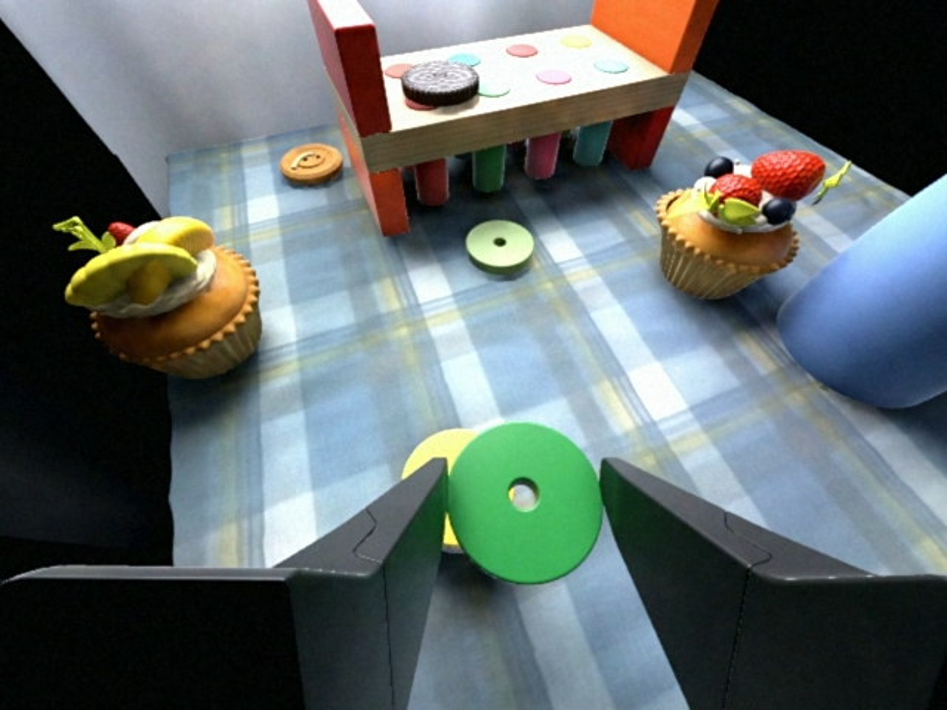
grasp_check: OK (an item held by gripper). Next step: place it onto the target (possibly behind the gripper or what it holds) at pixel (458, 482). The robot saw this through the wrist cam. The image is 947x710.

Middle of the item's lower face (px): (521, 499)
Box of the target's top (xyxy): [400, 429, 515, 545]
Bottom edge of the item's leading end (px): (526, 585)
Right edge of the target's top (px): (515, 482)
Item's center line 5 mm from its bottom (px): (522, 495)
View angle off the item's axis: 13°
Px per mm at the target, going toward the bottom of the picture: 2.7
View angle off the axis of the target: 15°
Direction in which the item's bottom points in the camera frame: [0.02, 0.54, 0.84]
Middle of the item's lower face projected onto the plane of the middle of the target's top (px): (511, 519)
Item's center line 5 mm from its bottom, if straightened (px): (523, 495)

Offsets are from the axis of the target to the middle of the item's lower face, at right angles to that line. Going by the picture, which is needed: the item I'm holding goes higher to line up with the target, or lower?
higher

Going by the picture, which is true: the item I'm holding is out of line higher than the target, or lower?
lower

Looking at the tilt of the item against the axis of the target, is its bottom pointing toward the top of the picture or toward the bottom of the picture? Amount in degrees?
0°
